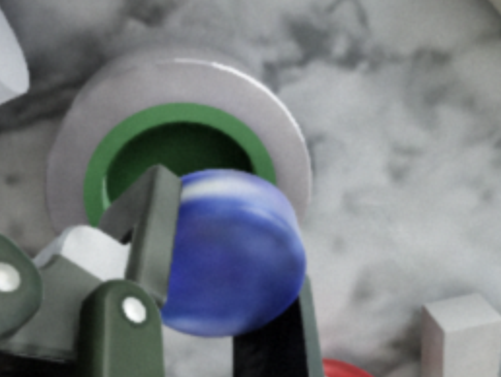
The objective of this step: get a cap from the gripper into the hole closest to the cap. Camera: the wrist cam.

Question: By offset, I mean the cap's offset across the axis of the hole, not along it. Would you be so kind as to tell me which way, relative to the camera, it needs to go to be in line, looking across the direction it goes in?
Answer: Toward the camera

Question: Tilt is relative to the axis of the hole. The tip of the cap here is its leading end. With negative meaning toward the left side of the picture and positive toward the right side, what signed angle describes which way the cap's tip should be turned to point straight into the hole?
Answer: -5°

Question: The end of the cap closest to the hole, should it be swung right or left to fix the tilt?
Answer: It should be swung left.

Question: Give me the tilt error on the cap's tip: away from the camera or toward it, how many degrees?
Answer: Toward the camera, 8°

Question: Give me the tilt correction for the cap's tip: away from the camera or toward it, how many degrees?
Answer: Away from the camera, 8°

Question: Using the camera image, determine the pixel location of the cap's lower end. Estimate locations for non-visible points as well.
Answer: (217, 236)

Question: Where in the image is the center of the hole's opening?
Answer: (182, 196)

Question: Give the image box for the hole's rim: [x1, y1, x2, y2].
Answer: [102, 121, 259, 262]

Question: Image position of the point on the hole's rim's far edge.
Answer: (195, 262)

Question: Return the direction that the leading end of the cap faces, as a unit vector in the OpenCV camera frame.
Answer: [-0.06, -0.56, 0.83]

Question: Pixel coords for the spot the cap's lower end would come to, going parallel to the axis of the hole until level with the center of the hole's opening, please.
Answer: (209, 203)
